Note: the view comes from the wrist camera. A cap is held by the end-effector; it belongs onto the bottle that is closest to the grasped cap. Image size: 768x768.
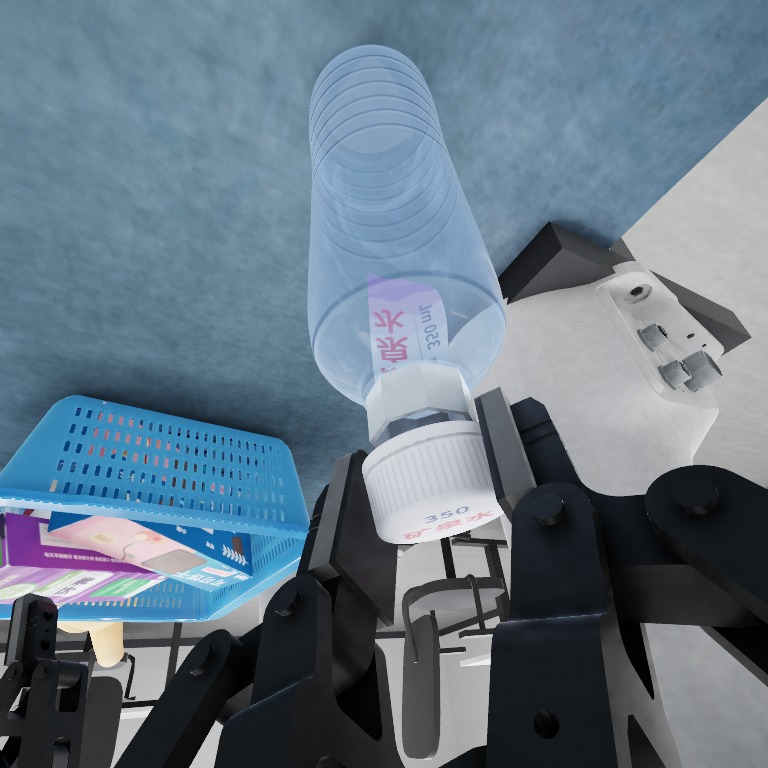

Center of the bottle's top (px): (424, 436)
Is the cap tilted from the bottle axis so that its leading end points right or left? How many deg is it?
Left, 7.0°
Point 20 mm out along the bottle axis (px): (437, 514)
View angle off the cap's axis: 68.4°
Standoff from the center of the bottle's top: 4.9 mm
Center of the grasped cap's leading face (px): (427, 454)
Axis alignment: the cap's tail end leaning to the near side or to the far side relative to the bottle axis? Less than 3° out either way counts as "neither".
Far side
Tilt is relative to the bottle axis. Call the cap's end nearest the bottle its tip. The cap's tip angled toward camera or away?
toward
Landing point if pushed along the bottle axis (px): (424, 436)
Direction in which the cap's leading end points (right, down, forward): [-0.23, -0.82, 0.52]
